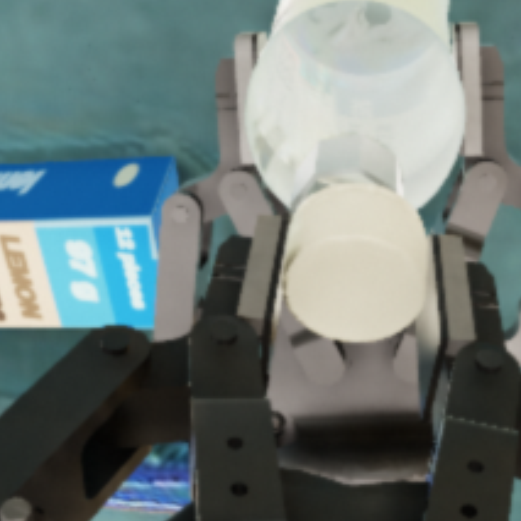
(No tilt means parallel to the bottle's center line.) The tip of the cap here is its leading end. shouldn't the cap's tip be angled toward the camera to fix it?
no

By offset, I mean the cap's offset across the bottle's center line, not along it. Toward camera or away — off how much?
3 mm away from the camera.

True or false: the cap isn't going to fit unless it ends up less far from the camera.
True

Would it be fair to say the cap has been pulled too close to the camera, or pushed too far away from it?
pushed

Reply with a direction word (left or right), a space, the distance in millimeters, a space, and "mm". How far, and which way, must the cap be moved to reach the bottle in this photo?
left 2 mm

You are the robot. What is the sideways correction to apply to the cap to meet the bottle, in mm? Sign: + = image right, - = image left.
-2 mm
